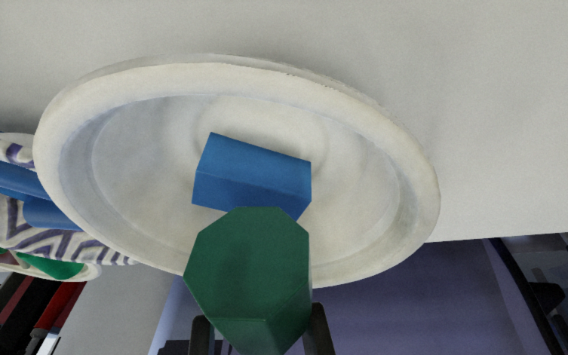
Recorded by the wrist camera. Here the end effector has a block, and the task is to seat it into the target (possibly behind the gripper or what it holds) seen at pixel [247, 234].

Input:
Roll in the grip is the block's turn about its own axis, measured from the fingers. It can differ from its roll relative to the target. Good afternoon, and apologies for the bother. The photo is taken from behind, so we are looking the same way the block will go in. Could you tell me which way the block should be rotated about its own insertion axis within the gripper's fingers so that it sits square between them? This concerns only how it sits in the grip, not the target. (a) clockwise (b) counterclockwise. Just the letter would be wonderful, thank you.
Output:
a
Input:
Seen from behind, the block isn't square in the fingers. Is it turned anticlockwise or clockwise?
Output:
anticlockwise
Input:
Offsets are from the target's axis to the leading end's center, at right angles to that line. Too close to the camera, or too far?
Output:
Too close.
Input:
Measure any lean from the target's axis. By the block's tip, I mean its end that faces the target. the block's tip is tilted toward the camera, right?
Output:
no
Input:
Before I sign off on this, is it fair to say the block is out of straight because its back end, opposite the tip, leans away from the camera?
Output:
No
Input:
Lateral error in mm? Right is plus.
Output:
7.6 mm
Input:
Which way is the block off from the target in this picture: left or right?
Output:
right
